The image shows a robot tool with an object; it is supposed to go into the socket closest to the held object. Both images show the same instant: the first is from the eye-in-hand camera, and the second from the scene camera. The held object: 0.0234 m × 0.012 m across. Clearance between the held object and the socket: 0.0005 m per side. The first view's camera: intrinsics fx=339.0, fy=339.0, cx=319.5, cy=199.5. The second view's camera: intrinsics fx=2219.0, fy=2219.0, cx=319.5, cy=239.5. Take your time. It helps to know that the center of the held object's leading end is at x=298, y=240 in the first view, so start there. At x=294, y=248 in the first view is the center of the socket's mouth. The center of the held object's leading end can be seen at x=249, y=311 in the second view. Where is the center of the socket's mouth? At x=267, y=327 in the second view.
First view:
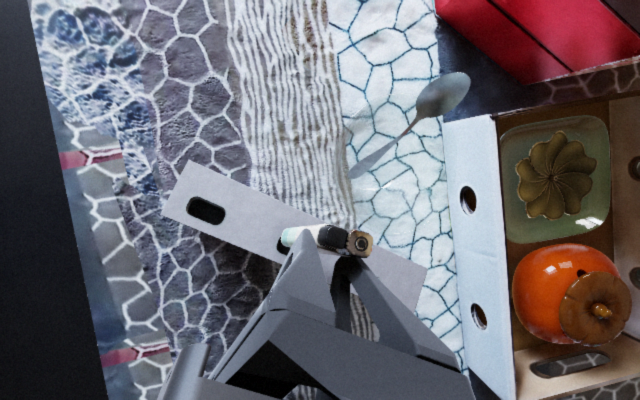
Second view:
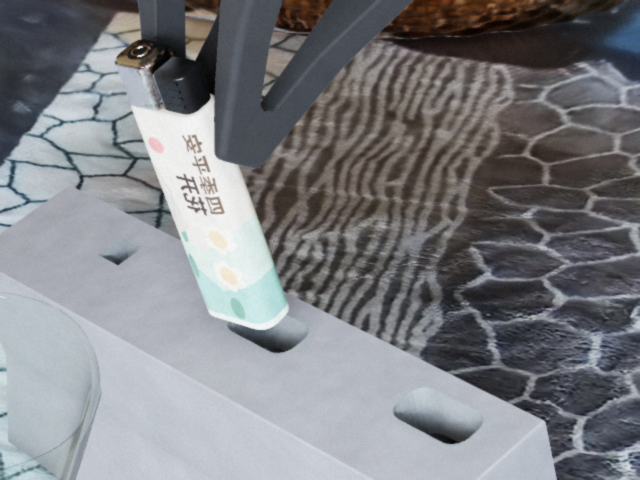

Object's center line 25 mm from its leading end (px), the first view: x=310, y=240
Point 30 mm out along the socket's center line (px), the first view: x=304, y=249
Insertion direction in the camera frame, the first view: [-0.28, 0.11, 0.95]
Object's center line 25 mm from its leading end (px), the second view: x=221, y=236
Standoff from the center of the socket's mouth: 10.4 mm
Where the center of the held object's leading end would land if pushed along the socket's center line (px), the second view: x=258, y=341
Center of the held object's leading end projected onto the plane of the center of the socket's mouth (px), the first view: x=294, y=240
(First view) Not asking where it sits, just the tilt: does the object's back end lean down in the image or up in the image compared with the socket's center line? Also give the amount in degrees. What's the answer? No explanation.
0 deg
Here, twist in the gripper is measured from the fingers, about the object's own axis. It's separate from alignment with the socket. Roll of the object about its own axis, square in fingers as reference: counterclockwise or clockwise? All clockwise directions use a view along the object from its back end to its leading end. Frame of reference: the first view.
Counterclockwise
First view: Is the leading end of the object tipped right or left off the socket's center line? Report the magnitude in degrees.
4 deg left
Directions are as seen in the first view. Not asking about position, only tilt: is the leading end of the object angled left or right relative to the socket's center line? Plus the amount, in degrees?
4 deg left
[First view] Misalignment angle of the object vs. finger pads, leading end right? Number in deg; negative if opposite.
-1
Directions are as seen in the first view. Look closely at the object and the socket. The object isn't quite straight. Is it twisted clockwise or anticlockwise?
anticlockwise
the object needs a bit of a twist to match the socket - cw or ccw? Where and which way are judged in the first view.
cw
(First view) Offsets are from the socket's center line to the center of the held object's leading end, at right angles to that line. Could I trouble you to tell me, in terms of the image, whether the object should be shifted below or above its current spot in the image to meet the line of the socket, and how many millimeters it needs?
Below, 5.6 mm
